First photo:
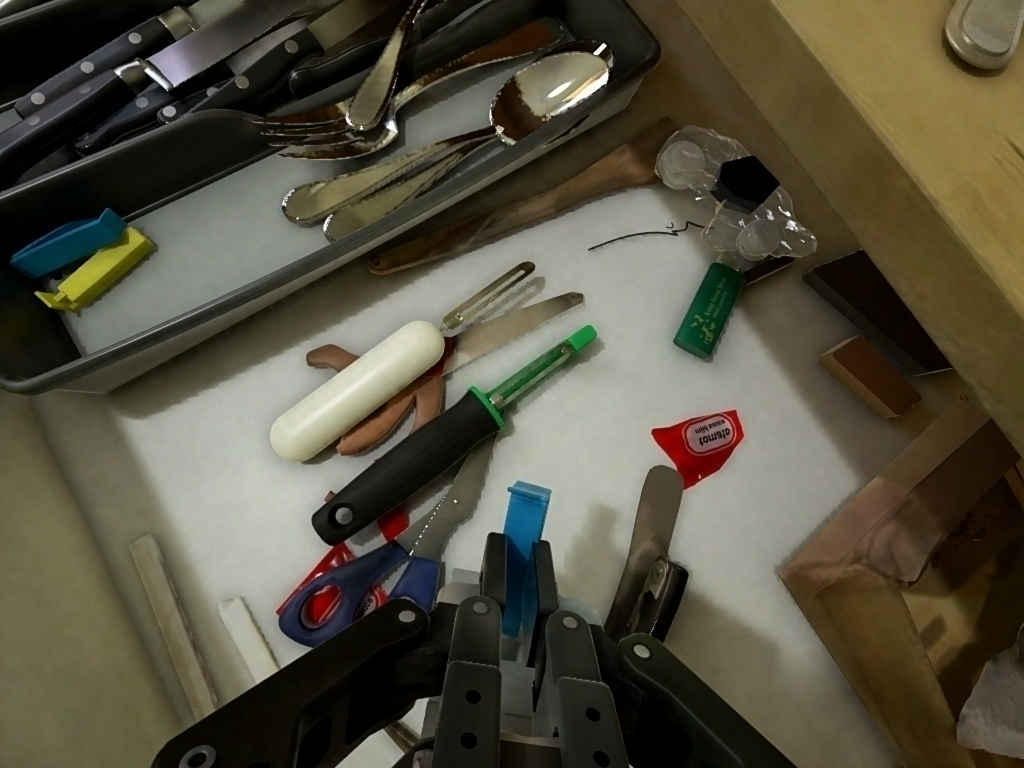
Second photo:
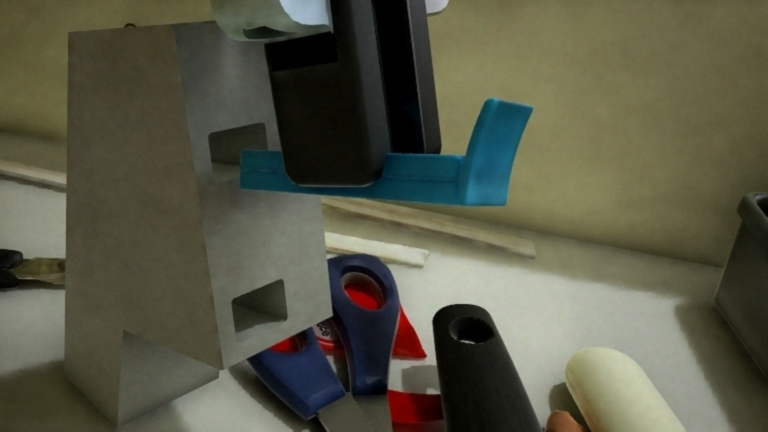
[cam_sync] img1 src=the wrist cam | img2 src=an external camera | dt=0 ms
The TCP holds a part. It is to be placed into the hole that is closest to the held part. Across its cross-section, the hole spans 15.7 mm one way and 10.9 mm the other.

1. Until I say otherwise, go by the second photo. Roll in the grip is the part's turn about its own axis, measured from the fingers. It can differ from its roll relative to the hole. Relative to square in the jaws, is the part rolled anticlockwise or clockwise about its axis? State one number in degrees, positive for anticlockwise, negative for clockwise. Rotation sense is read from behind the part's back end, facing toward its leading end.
-14
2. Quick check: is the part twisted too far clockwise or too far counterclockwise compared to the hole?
clockwise
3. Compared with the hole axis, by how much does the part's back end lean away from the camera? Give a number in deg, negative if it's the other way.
0
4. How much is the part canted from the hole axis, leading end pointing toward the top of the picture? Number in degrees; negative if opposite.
-3
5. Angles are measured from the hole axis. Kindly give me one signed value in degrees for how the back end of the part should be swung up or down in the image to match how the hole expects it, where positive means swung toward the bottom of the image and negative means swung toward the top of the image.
+3°
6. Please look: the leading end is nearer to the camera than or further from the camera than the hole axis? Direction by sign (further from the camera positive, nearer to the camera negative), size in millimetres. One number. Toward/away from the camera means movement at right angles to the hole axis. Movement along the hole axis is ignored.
+1.4
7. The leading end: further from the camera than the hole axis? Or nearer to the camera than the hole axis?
Further
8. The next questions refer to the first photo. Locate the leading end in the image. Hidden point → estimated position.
[503, 626]
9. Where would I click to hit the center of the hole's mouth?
[500, 648]
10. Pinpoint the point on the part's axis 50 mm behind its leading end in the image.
[528, 506]
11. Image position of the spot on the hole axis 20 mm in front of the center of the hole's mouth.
[511, 600]
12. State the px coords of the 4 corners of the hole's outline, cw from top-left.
[480, 634], [521, 641], [522, 662], [479, 655]
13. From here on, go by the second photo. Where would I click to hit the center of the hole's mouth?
[240, 152]
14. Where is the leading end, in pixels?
[262, 170]
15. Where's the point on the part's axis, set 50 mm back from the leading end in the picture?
[455, 177]
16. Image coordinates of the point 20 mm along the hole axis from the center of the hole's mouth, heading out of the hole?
[303, 158]
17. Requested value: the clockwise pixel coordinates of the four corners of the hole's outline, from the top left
[207, 133], [264, 121], [270, 169], [214, 184]
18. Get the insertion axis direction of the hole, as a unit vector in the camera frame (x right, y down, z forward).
[-0.76, -0.12, 0.64]
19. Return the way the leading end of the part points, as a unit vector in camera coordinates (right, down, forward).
[-0.76, -0.06, 0.64]
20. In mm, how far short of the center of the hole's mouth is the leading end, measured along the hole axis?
6.4 mm
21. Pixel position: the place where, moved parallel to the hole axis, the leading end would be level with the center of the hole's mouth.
[243, 168]
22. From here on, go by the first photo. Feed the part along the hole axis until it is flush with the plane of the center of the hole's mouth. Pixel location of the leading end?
[499, 641]
